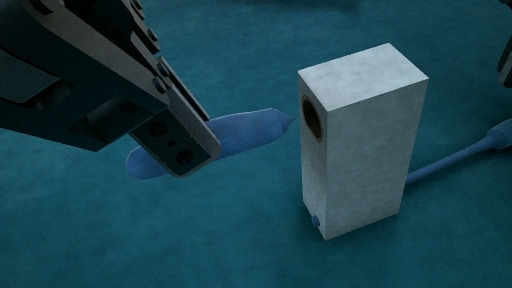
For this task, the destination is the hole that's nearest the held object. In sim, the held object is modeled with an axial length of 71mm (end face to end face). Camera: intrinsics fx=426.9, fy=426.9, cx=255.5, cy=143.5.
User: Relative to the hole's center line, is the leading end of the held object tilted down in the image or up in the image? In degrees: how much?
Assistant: Down, 3 degrees
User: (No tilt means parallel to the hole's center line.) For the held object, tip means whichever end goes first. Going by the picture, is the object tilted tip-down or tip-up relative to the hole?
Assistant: tip-down
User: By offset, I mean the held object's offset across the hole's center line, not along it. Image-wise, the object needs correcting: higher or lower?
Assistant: Lower
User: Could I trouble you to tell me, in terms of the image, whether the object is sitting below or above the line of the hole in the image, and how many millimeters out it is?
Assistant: Above, 2.4 mm
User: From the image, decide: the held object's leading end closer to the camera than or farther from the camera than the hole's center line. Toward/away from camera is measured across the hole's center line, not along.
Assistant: Closer
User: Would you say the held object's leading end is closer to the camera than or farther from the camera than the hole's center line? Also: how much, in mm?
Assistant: Closer, 3.7 mm
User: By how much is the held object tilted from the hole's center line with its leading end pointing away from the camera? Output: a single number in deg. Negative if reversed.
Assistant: -5
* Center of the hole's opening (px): [311, 119]
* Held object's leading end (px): [296, 118]
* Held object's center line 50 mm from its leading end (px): [178, 150]
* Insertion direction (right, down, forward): [0.94, -0.31, 0.17]
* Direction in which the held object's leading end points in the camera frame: [0.96, -0.26, 0.08]
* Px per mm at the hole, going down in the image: 2.4
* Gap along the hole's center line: 7.2 mm
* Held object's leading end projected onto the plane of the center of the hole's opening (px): [312, 112]
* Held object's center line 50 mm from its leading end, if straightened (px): [179, 156]
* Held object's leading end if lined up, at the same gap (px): [296, 124]
